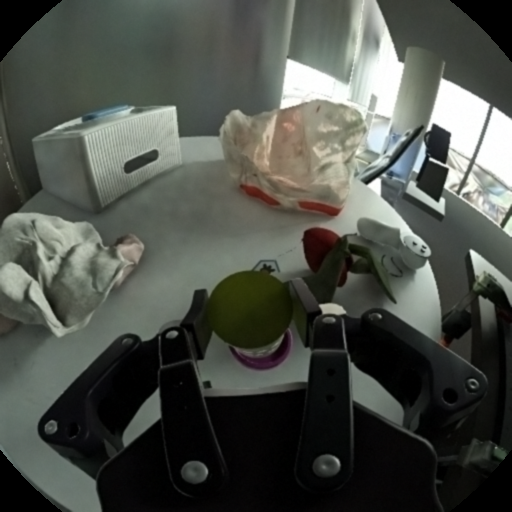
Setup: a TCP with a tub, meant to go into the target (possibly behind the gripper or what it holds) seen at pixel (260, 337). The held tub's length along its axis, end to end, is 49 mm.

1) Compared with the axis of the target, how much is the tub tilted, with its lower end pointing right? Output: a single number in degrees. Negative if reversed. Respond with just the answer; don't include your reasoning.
6
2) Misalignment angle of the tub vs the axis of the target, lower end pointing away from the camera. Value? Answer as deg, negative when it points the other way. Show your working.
If it were straight, the tub would be seen about 27° from end-on
It's seen about 18° from end-on
Its top leans 27 - 18 = 9° closer to the camera, so its lower end points farther from the camera
Final answer: 9
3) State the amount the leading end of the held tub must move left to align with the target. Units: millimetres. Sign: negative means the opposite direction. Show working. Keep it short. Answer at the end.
Lower end at [256, 334], target at [260, 337]
Gap along the axis ≈ 6.9 mm
Pushed straight in, it lands at [255, 337]
Its miss has a component of 4.3 px left
Scale that way ≈ 1.32 px/mm
Offset = 4.3 / 1.32 = 3.3 mm
Final answer: -3.3
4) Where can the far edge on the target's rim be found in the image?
[266, 315]
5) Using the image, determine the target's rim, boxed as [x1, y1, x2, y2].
[232, 314, 287, 363]
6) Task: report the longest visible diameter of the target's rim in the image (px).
55 px
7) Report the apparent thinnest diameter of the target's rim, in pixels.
49 px
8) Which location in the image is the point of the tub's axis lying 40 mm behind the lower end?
[254, 312]
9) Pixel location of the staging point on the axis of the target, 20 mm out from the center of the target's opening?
[264, 325]
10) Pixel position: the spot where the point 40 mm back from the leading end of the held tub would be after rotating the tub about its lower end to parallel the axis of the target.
[264, 304]
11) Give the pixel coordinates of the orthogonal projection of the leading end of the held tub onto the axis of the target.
[261, 333]
